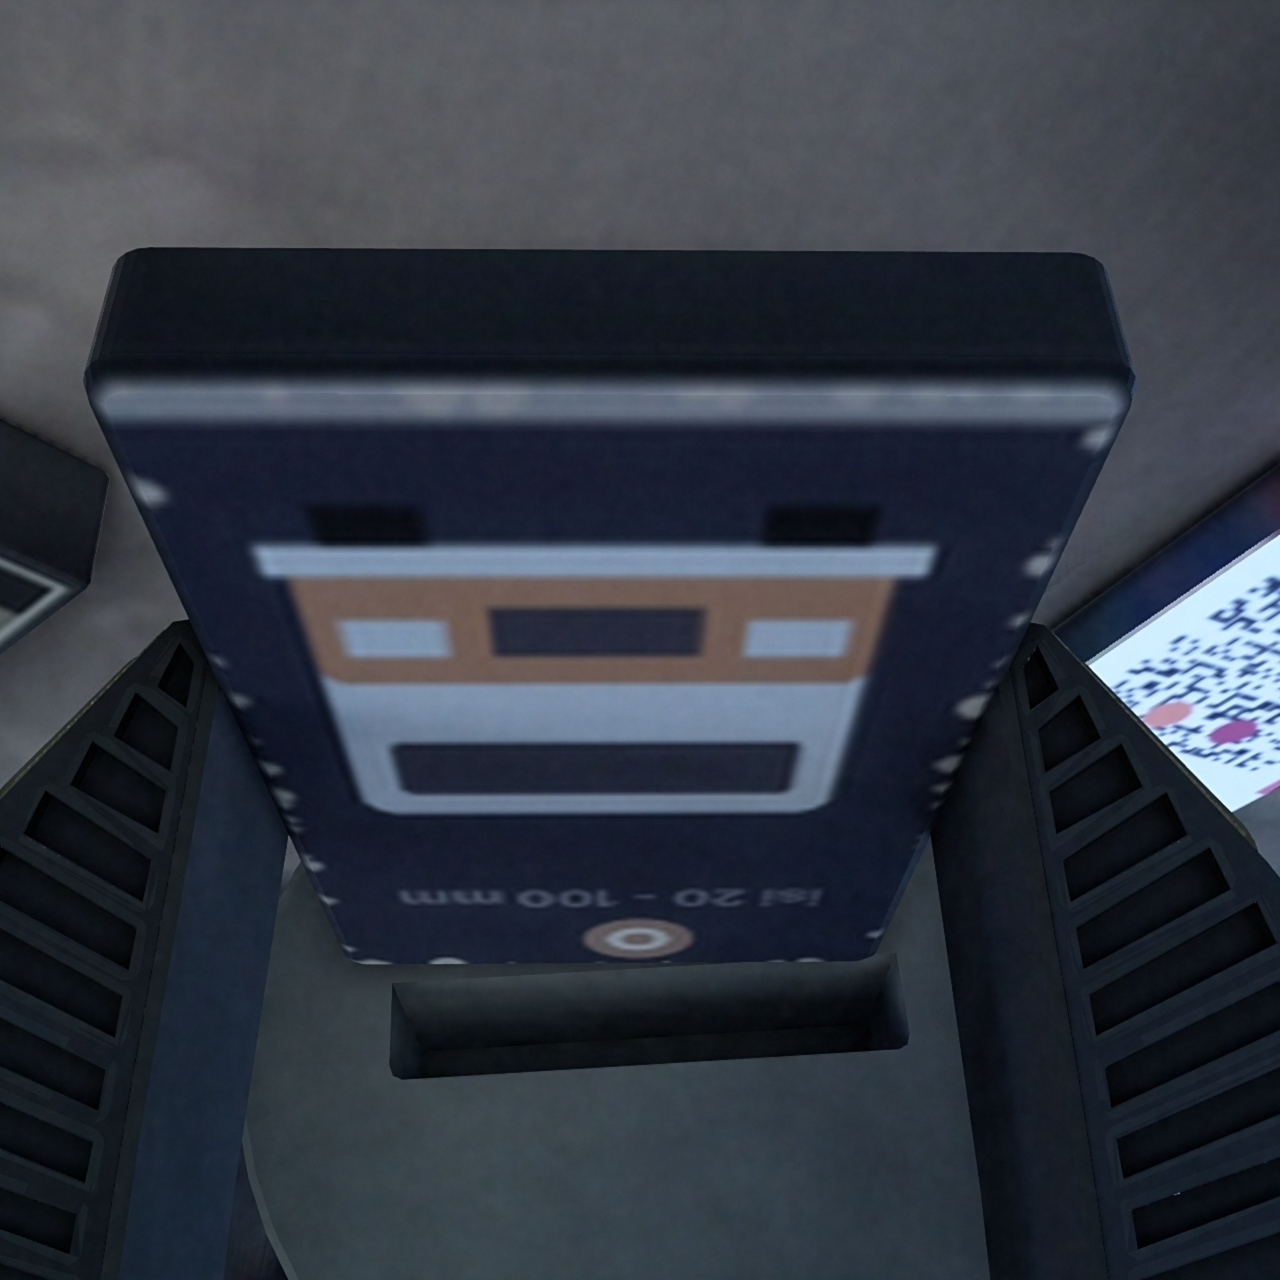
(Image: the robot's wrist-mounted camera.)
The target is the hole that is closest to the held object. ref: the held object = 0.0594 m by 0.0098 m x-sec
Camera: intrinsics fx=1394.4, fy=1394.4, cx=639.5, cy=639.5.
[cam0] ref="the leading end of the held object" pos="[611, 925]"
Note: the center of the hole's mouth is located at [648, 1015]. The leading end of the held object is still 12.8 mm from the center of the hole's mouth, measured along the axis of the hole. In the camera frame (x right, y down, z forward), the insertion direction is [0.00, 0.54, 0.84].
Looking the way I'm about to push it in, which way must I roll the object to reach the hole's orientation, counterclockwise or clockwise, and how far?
Counterclockwise, 3°.
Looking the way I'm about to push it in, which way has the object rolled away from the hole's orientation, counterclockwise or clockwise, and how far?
Clockwise, 3°.
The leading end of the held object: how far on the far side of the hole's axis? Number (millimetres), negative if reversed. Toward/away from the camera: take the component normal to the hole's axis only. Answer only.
+6.3
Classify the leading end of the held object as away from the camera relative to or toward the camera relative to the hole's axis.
Away
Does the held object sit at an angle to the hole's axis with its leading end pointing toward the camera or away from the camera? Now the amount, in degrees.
Away, 1 degree
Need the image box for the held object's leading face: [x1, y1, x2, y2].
[348, 883, 872, 969]
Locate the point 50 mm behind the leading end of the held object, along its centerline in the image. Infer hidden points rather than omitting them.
[612, 707]
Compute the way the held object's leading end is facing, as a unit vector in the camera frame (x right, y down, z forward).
[-0.02, 0.54, 0.84]
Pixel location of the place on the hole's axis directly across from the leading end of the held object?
[649, 978]
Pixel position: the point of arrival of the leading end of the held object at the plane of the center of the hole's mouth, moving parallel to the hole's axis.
[613, 964]
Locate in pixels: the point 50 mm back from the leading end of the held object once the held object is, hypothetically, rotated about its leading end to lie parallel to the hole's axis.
[601, 703]
